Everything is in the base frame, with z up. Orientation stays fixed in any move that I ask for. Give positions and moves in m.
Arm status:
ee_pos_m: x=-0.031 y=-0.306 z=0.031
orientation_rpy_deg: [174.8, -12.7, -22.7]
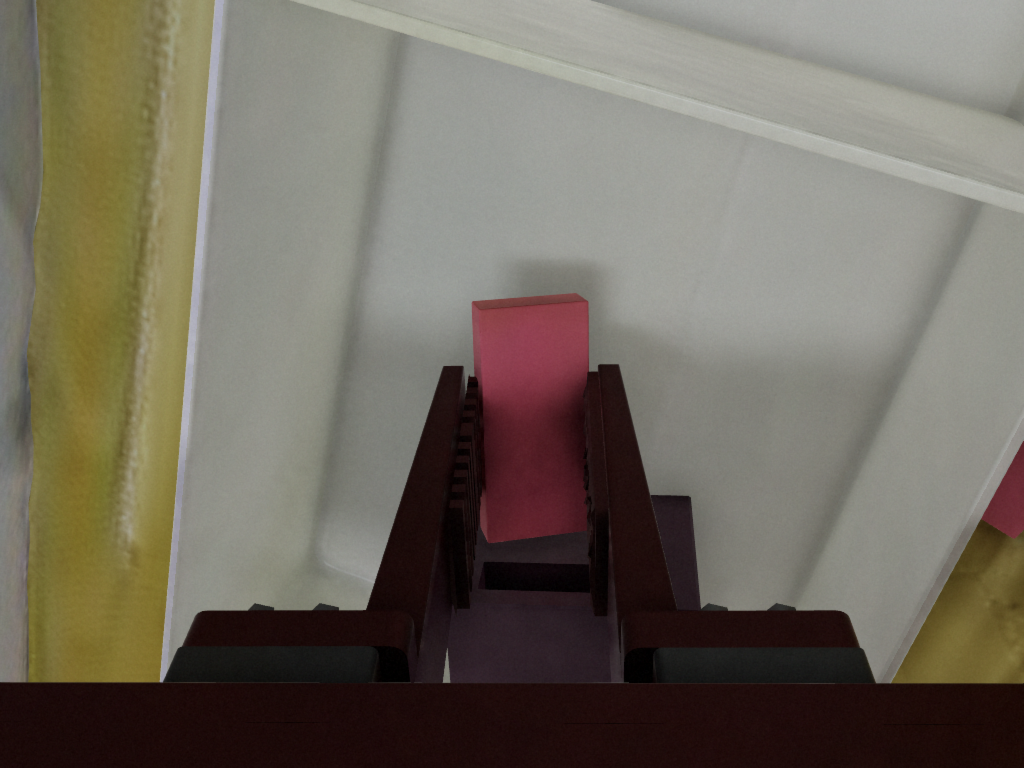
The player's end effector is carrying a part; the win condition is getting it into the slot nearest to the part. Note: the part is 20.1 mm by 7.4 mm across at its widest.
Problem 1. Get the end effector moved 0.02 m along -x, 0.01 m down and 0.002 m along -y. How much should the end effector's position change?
x=-0.020 y=-0.002 z=-0.010
